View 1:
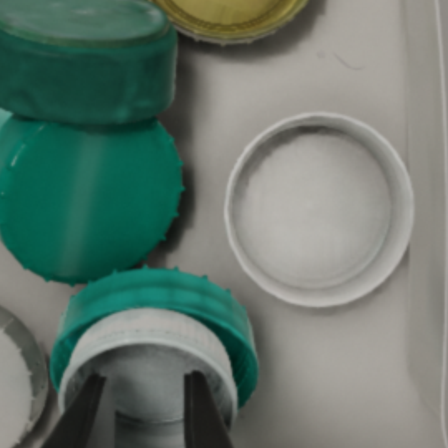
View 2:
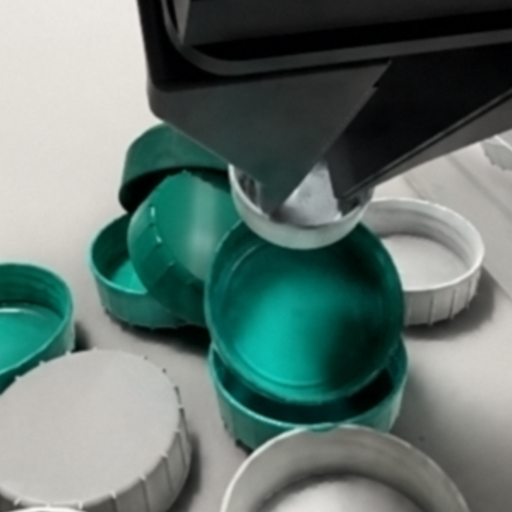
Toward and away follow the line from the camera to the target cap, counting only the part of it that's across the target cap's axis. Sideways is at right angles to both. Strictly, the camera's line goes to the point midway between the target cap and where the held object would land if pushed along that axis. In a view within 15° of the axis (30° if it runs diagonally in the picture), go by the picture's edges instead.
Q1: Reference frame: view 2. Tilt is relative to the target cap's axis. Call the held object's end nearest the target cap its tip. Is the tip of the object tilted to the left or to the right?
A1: The tip is tilted to the right.

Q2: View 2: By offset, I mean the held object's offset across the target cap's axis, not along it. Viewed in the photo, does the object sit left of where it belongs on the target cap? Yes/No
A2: Yes

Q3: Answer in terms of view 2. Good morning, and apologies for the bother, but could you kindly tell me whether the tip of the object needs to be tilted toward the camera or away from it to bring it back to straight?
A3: Away

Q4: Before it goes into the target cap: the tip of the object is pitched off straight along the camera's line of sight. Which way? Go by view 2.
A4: Toward the lens

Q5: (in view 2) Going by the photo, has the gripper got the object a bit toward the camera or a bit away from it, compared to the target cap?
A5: A bit away from the camera, 15 mm.

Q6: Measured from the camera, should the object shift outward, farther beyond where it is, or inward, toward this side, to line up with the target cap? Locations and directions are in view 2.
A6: Inward
